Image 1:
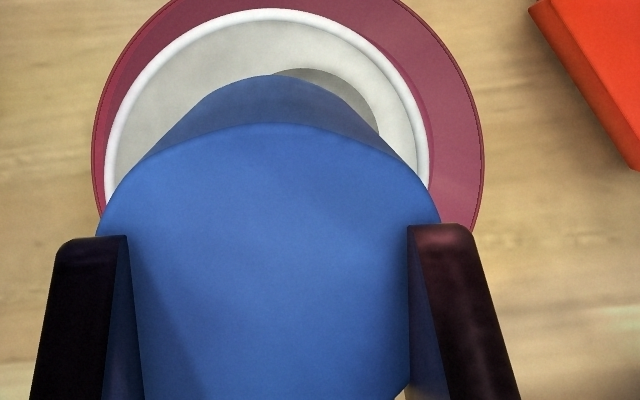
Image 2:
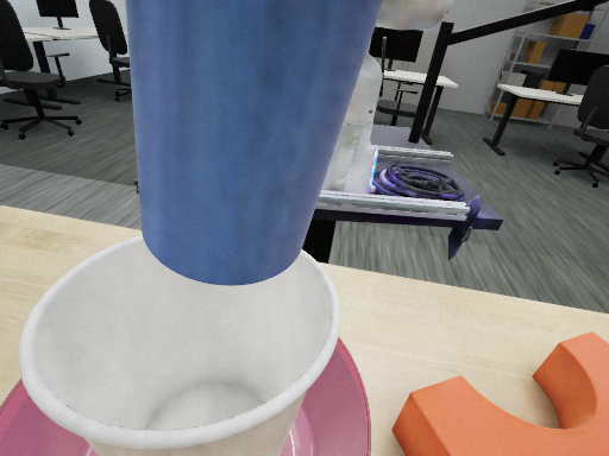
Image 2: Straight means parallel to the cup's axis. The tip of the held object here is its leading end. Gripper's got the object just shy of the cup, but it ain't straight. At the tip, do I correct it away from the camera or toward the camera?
Toward

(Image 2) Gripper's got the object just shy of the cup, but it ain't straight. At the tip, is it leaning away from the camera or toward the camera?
Away

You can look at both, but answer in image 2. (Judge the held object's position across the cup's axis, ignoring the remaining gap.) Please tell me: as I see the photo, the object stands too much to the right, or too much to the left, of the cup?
Too much to the right

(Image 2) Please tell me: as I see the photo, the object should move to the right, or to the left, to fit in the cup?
To the left

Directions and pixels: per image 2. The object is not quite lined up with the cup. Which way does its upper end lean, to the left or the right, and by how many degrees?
To the right, 6°

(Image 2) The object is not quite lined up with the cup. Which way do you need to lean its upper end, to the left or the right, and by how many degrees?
To the left, 6°

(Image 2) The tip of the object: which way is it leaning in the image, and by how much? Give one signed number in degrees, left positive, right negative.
6°

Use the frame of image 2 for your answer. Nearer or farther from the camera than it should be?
farther
